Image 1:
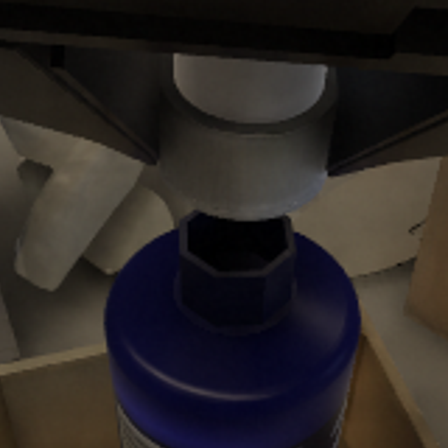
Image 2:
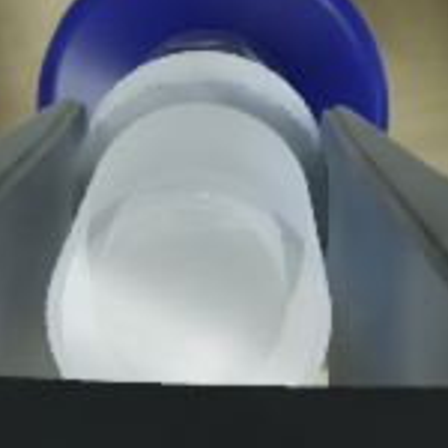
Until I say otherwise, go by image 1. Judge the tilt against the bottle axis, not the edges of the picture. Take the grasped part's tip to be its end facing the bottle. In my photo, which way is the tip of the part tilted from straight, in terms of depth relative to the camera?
Away from the camera
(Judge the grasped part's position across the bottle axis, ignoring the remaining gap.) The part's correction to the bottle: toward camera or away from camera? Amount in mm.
Away from camera, 2.9 mm.
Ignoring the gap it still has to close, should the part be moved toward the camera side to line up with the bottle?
No
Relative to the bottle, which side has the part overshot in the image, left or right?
Right
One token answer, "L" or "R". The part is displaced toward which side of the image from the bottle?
R
